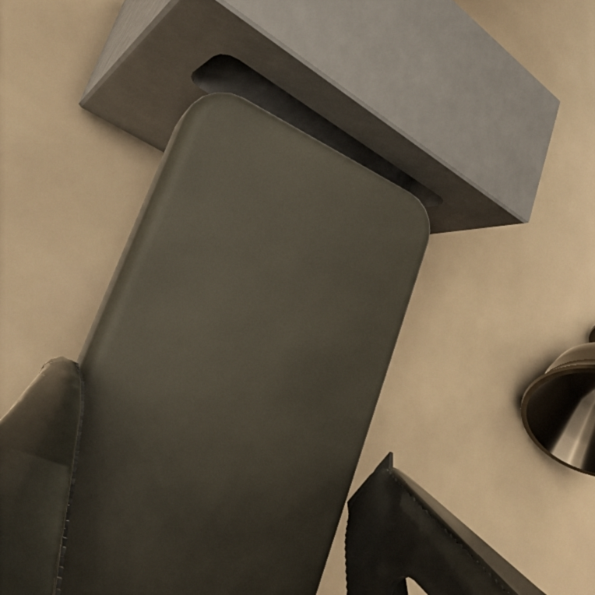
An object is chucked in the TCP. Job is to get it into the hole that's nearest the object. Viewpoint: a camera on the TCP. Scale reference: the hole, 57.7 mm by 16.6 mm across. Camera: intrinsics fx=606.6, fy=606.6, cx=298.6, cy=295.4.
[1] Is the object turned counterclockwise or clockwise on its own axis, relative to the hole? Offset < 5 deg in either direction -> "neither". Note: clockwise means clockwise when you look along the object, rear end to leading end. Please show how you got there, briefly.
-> Across its leading end, its midline runs from (212, 92) to (413, 204)
Matched to the hole, that would run from (219, 86) to (404, 207)
So it's rolled about 8° counterclockwise
Answer: Counterclockwise

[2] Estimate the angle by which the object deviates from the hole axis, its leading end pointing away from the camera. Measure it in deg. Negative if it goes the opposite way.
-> -1

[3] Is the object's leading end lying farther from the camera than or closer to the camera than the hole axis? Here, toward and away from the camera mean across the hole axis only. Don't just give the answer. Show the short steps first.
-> Leading end at (320, 152), hole at (325, 144)
Gap along the axis ≈ 3.2 mm
Pushed straight in, it lands at (325, 138)
Its miss has a component of 5.9 px closer to the camera
Scale that way ≈ 2.24 px/mm
Offset = 5.9 / 2.24 = 2.6 mm
Answer: Closer

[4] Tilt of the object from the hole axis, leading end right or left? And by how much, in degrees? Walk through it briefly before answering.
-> Leading end at (320, 152)
50 mm back along its center line: (232, 396)
If it were straight, that would be at (236, 397)
The difference has a component of 4.6 px left
At about 5.54 px/mm, that's 4.6 / 5.54 = 0.8 mm
Its rear end leans asin(0.8 / 50) = 1° that way, so its leading end points right
Answer: 1 deg right

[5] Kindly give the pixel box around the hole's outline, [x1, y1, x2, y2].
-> [192, 54, 438, 209]

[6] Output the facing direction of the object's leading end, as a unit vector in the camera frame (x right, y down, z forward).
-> [0.33, -0.93, 0.19]
